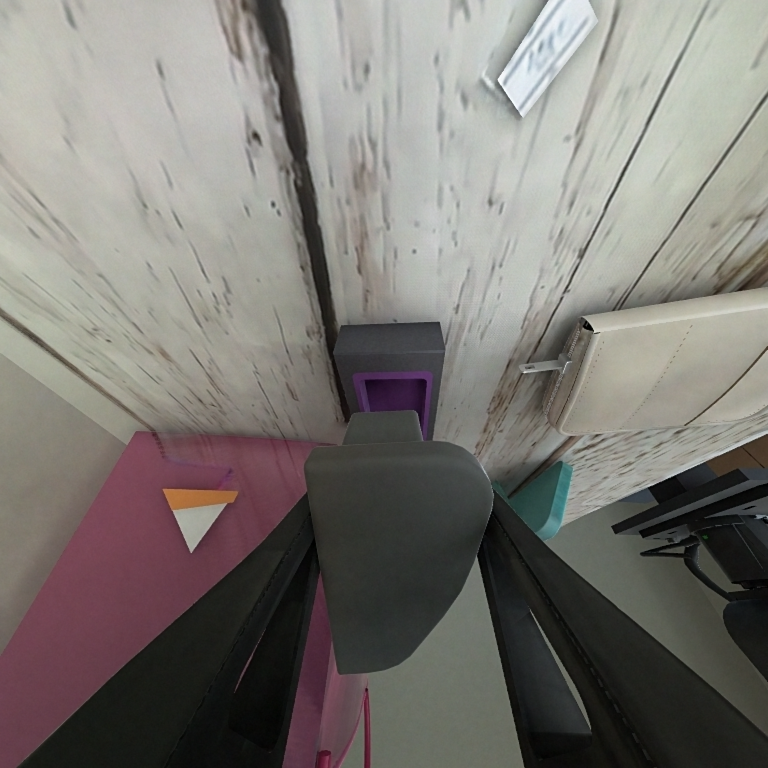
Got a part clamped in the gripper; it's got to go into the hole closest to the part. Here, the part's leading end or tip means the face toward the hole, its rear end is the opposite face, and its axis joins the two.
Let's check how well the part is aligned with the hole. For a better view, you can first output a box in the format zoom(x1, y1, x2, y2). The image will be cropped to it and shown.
zoom(190, 350, 510, 670)
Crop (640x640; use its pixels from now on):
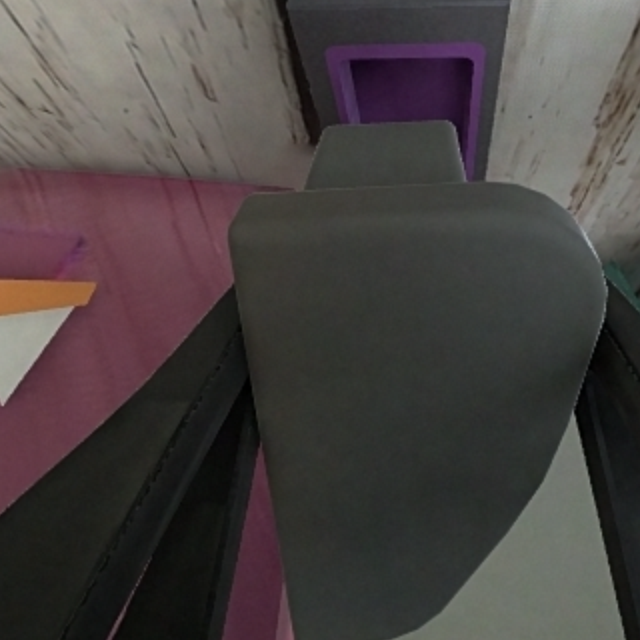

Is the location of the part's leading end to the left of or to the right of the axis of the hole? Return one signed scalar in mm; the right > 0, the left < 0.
-3.5

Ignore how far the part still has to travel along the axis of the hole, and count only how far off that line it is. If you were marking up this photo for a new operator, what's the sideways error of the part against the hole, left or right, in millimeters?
Left, 3.5 mm

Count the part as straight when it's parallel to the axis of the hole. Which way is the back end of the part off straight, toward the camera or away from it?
Toward the camera, by 26.4°.

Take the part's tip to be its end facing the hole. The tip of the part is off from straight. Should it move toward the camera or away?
toward

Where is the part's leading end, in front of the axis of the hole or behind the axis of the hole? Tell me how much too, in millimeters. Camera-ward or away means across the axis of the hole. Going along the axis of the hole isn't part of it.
0.0 mm

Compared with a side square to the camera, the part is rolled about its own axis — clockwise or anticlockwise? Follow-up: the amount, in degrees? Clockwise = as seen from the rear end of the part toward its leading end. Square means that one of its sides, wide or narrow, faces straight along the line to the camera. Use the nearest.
Anticlockwise, 4.8°

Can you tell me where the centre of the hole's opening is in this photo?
[409, 135]

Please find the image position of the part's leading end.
[395, 228]

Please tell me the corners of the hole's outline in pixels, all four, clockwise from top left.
[335, 59], [474, 56], [463, 191], [364, 191]

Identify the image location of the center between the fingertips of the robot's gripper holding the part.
[416, 272]

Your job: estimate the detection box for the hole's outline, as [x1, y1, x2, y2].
[335, 56, 474, 191]

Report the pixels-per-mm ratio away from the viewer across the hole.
1.8

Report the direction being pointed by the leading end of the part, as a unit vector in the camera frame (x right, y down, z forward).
[0.03, -0.35, 0.94]

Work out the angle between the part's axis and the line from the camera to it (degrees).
38.5°

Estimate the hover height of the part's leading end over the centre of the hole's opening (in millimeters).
32.7 mm

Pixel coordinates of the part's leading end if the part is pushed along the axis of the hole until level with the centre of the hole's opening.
[399, 135]

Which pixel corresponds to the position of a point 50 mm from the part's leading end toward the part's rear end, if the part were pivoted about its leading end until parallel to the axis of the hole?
[388, 448]
